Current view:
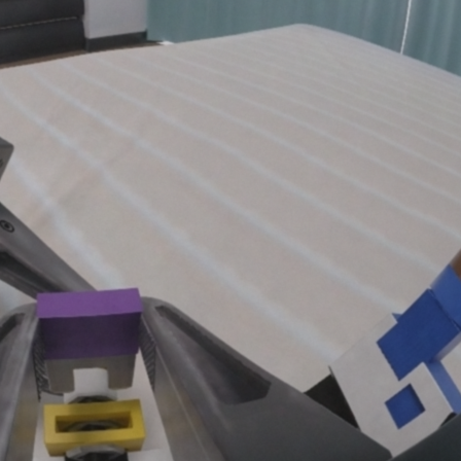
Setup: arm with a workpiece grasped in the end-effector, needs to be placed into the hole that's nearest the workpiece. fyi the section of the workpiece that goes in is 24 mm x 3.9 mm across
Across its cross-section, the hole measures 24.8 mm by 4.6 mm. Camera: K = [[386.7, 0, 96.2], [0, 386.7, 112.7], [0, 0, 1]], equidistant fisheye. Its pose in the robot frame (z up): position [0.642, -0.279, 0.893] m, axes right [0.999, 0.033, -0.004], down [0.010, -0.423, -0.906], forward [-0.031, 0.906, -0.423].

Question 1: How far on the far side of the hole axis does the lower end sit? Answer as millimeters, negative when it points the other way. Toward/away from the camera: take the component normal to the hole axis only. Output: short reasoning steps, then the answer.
Lower end at (91, 389), hole at (93, 422)
Gap along the axis ≈ 14.9 mm
Pushed straight in, it lands at (91, 406)
Its miss has a component of 16.6 px away from the camera
Scale that way ≈ 2.61 px/mm
Offset = 16.6 / 2.61 = 6.4 mm
Final answer: +6.4
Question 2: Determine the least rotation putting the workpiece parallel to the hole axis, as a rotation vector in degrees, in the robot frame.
[5, 0, 0]
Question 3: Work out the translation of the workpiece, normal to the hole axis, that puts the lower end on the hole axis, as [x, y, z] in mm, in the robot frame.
[0.8, -6.3, 0.0]
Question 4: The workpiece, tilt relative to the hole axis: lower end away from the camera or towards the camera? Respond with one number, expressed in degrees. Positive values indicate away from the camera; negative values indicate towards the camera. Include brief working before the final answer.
Lower end at (91, 389)
30 mm back along its center line: (89, 334)
If it were straight, that would be at (89, 342)
The difference has a component of 7.8 px away from the camera
At about 3.27 px/mm, that's 7.8 / 3.27 = 2.4 mm
Its back end leans asin(2.4 / 30) = 5° that way, so its lower end points towards the camera
Final answer: -5
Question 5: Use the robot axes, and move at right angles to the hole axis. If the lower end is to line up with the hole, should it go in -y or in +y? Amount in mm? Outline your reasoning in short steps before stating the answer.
Move right ≈ 0.4 mm, along [1.00, 0.07, 0.00]
Move away from the camera ≈ -6.4 mm, along [-0.07, 1.00, 0.00]
y: 0.4 × 0.07 + -6.4 × 1.0 = -6.4 mm
Final answer: -y, 6.4 mm
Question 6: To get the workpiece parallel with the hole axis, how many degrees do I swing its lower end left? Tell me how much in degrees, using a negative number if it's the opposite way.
0
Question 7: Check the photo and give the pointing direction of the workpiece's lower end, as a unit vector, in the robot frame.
[0.00, -0.08, -1.00]
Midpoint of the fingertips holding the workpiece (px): (89, 320)
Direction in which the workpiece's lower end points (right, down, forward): [0.00, 0.94, 0.35]
